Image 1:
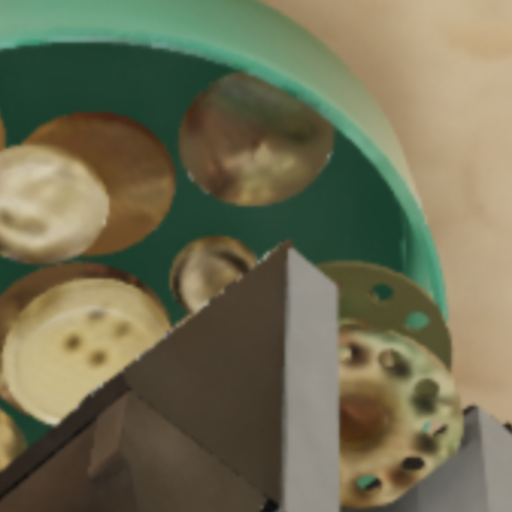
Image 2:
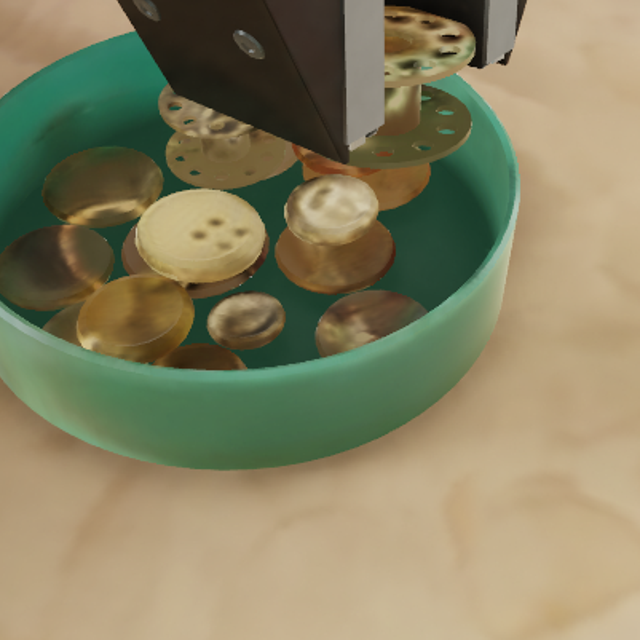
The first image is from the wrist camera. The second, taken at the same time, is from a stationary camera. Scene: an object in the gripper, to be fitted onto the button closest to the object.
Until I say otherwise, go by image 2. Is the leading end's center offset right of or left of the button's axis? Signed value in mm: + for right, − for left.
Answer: 0
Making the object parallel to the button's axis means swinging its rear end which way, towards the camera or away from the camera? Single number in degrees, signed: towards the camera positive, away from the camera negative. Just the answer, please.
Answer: 7
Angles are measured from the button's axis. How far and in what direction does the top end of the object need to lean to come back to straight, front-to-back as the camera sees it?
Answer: 7° toward the camera
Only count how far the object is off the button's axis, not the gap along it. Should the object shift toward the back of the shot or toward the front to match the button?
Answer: Toward the back
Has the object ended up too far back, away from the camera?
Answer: No
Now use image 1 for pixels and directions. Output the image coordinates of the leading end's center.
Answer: [348, 348]
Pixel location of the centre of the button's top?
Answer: [257, 143]
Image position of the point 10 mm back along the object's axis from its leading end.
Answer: [349, 413]
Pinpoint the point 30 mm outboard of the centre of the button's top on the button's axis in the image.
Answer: [288, 293]
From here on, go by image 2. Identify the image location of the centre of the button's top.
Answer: [377, 329]
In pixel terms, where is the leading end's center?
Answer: [385, 125]
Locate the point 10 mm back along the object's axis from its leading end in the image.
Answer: [385, 48]
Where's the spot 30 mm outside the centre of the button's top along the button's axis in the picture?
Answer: [381, 166]
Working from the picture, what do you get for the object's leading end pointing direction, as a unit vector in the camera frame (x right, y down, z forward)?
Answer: [0.00, 0.85, 0.53]
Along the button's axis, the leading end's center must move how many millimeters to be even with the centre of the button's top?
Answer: 40 mm
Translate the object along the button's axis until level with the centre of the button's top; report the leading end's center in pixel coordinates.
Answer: [379, 354]
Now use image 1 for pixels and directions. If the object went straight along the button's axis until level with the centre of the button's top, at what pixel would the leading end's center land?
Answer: [298, 141]
